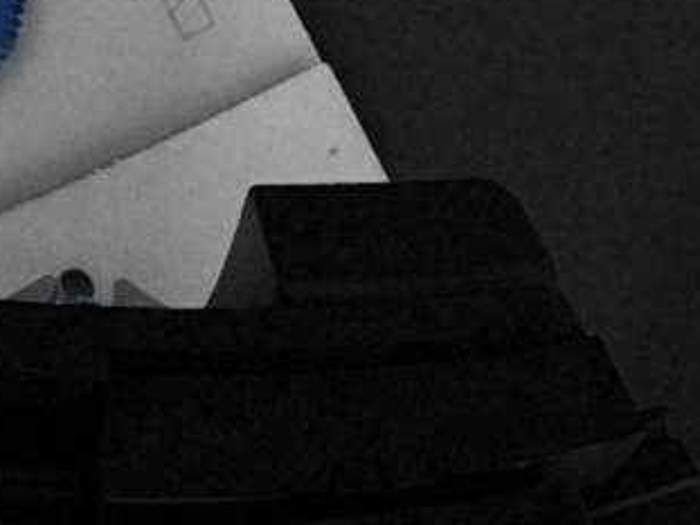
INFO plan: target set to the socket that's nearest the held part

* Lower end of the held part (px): (79, 310)
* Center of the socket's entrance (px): (73, 288)
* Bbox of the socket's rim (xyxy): [53, 269, 93, 307]

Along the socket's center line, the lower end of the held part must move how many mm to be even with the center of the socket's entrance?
Can't tell exactly from nearly end-on: roughly 0 to 7 mm. A side view would settle it.
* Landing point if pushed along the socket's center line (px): (79, 309)

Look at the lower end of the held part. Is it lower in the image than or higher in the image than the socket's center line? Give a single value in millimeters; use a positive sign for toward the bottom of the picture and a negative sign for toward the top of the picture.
4.9

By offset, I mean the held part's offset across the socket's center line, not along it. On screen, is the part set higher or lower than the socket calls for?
lower
